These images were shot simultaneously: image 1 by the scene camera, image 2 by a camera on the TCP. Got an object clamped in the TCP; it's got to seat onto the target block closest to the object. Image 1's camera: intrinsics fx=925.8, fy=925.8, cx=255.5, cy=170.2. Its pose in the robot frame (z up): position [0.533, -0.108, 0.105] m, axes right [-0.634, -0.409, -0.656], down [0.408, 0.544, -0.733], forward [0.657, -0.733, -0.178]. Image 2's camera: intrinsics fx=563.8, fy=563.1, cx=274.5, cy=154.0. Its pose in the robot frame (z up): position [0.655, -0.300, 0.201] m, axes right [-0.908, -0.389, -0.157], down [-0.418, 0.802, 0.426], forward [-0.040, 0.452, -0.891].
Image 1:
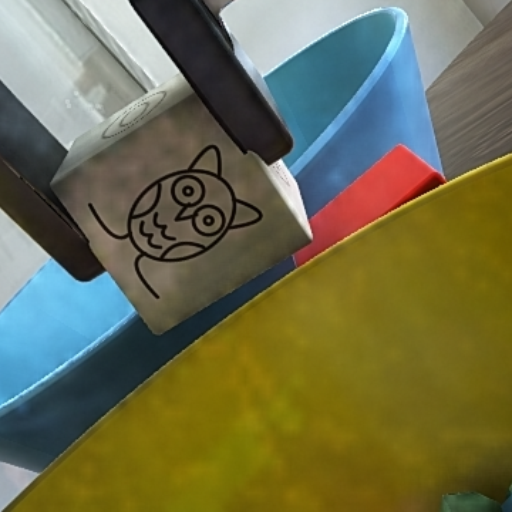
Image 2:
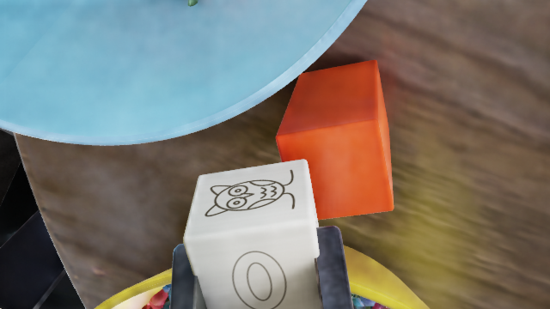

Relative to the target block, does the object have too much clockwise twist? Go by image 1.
Yes.
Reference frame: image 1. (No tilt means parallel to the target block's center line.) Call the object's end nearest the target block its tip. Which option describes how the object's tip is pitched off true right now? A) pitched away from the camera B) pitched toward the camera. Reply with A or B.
A
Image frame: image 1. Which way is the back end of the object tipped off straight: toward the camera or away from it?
The back end is tipped toward the camera.
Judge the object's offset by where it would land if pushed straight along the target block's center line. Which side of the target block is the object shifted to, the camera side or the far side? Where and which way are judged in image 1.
The camera side, 1.9 mm.
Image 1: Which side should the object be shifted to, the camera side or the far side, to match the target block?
The far side, 1.9 mm.
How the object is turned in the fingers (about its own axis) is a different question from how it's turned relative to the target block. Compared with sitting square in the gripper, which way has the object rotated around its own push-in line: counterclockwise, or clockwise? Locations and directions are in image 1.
It has rotated counterclockwise, by 2 degrees.
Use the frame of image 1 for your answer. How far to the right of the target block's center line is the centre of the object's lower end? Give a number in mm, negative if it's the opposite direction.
-21.2
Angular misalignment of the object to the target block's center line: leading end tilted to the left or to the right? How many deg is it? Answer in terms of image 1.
Left, 8°
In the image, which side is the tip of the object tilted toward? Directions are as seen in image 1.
Left
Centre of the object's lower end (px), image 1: [233, 256]
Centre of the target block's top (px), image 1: [353, 207]
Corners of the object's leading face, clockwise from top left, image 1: [165, 268], [299, 185], [316, 242], [155, 340]
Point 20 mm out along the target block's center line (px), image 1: [279, 122]
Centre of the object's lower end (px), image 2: [262, 211]
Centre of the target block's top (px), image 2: [335, 174]
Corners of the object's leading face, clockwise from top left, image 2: [197, 174], [306, 156], [322, 246], [222, 261]
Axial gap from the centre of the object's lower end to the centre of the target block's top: 8.4 mm
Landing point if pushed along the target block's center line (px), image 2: [267, 196]
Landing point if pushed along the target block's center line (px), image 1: [265, 291]
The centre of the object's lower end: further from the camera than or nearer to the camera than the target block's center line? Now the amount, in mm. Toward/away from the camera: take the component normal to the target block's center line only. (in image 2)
Further, 12.4 mm
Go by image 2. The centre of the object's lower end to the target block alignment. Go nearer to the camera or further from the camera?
Nearer
